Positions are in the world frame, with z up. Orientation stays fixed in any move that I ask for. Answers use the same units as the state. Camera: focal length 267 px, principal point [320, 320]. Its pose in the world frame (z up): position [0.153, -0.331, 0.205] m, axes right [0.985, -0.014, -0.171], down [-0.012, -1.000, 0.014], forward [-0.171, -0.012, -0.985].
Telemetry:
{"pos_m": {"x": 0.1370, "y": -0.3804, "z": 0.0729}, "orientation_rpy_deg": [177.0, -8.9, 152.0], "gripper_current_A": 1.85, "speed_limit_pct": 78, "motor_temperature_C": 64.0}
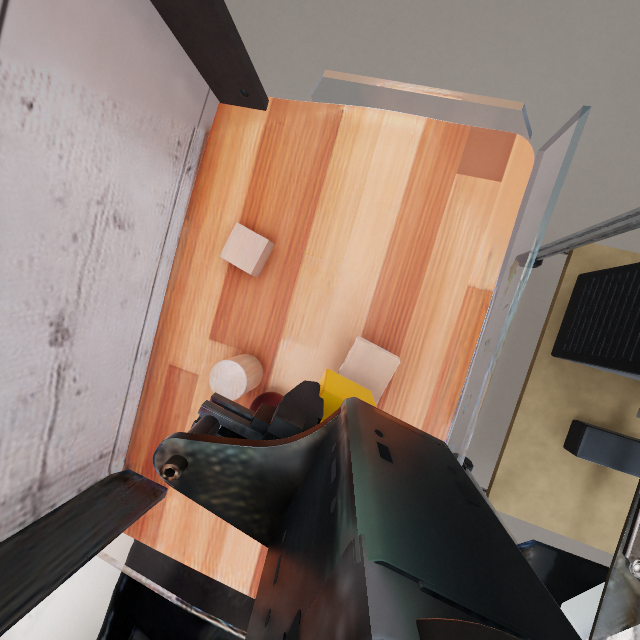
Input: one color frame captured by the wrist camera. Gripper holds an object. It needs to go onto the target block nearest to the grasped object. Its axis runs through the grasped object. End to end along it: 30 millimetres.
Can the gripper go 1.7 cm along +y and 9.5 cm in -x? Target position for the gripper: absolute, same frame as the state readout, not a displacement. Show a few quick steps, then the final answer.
Now at {"x": 0.1370, "y": -0.3804, "z": 0.0729}
Move by {"x": -0.0950, "y": 0.0170, "z": 0.0000}
x: 0.1370 - 0.0950 = 0.0420
y: -0.3804 + 0.0170 = -0.3634
z: 0.0729 + 0.0000 = 0.0729
Answer: {"x": 0.0420, "y": -0.3634, "z": 0.0729}
